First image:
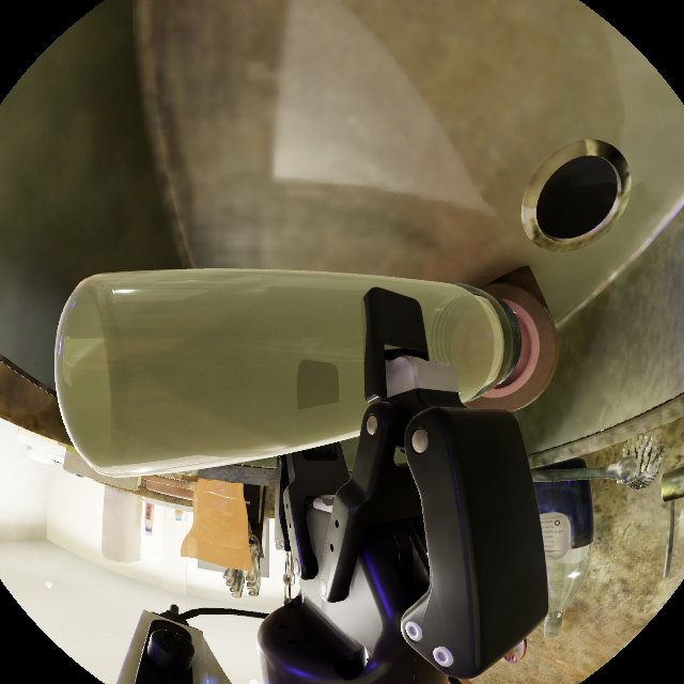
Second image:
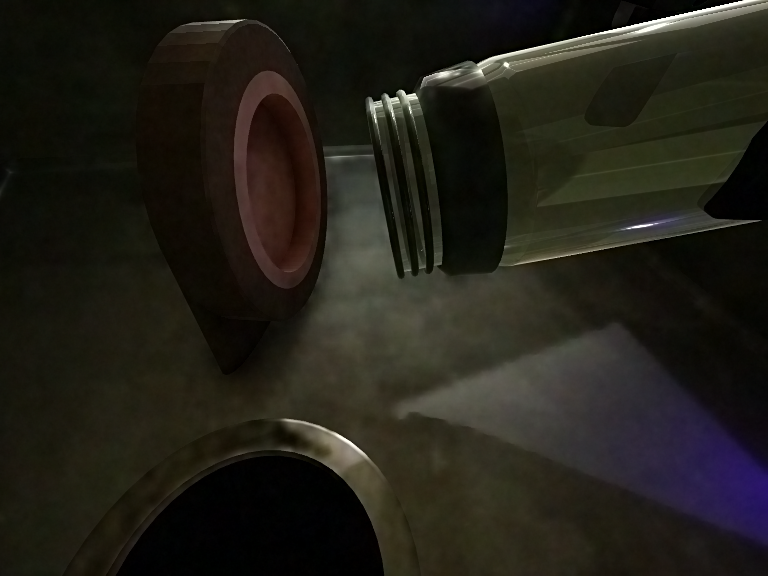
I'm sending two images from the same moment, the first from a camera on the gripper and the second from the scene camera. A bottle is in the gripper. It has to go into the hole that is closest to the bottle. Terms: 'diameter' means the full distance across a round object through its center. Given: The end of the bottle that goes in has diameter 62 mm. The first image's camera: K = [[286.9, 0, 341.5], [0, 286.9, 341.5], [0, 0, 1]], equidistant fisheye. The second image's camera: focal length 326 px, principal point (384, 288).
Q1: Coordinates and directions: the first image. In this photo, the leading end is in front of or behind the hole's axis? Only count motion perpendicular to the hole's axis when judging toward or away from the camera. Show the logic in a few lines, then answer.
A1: The first image: leading end at (480, 340), hole at (492, 347)
The second image: leading end at (382, 195), hole at (290, 189)
Let g be the gap along the axis, d the offset away from the first image's camera, and s the offset downward in the first image
s ≈ -2.4 mm
In the first image it looks 9.0 mm out along the axis: 0.38 g + 0.92 d + 0.01 s = 9.0
In the second image it looks 32.0 mm out along the axis: 0.93 g + 0.38 d + 0.04 s = 32.0
Solving: g = 36.7 mm, d = -5.3 mm
Final answer: In front
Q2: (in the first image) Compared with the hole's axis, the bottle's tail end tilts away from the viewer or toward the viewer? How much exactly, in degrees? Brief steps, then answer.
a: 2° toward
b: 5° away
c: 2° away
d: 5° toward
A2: Leading end at (480, 340)
50 mm back along its center line: (431, 345)
If it were straight, that would be at (441, 328)
The difference has a component of 6.8 px away from the viewer
At about 1.57 px/mm, that's 6.8 / 1.57 = 4.3 mm
Its tail end leans asin(4.3 / 50) = 5° that way, so its leading end points toward the viewer
Final answer: b
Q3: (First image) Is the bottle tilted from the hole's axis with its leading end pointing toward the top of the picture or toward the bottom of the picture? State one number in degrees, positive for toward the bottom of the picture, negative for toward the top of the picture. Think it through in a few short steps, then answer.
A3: Leading end at (480, 340)
50 mm back along its center line: (431, 345)
If it were straight, that would be at (441, 328)
The difference has a component of 19.3 px toward the bottom of the picture
At about 1.91 px/mm, that's 19.3 / 1.91 = 10.1 mm
Its tail end leans asin(10.1 / 50) = 12° that way, so its leading end points toward the top of the picture
Final answer: -12
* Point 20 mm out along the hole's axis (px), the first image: (482, 344)
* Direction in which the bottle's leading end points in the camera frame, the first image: [0.86, -0.06, 0.50]
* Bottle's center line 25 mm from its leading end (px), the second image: (451, 181)
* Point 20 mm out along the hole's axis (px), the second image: (340, 189)
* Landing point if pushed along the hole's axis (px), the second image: (284, 194)
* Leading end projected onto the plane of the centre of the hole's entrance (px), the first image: (499, 346)
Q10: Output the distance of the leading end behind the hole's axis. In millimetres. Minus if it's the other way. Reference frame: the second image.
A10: -5.7
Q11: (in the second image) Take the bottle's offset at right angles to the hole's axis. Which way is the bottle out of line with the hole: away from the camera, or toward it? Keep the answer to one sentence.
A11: It is out of line toward the camera.
